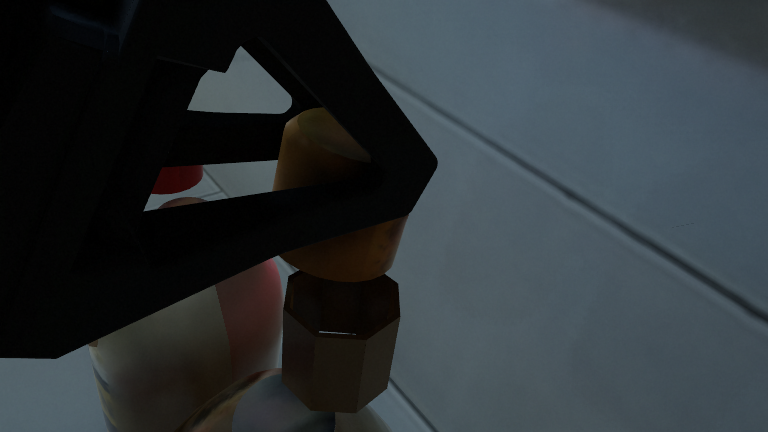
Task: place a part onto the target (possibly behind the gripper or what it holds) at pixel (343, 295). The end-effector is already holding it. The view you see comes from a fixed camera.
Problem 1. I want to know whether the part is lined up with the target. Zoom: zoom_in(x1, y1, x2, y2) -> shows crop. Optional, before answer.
zoom_in(140, 90, 440, 390)
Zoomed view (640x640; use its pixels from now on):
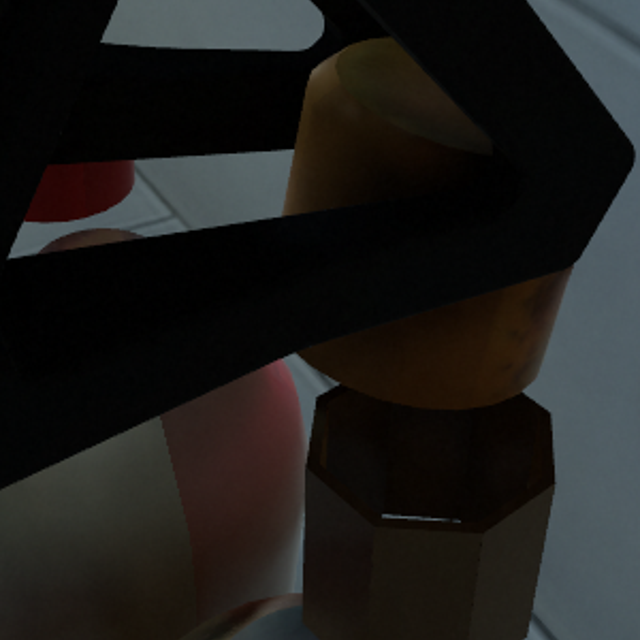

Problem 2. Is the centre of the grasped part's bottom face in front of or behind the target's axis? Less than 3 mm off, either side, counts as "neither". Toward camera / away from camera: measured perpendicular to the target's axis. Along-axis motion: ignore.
behind

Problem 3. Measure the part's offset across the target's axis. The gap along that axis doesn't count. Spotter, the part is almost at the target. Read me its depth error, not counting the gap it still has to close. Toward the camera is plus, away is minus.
-15.5 mm

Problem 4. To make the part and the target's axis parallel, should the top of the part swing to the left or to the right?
left

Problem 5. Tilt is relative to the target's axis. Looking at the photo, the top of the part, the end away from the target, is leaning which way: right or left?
right

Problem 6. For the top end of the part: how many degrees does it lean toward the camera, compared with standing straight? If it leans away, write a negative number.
-6.1°

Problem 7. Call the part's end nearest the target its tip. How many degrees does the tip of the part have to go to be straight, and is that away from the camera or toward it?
6.1°, away from the camera

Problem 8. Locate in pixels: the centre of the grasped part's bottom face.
(408, 318)

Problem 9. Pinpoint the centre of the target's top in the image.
(433, 439)

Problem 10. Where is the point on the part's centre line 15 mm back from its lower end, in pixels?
(440, 209)

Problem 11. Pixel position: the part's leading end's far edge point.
(414, 247)

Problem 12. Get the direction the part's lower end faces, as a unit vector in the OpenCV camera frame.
[-0.28, 0.83, 0.48]

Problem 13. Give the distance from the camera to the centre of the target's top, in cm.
14.1 cm

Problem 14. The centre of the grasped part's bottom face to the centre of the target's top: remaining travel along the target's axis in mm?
4.1 mm

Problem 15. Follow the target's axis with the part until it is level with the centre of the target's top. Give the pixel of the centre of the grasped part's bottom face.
(406, 345)

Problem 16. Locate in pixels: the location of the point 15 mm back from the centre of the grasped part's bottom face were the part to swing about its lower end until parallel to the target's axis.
(417, 212)

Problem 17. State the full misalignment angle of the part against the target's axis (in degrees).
11.3
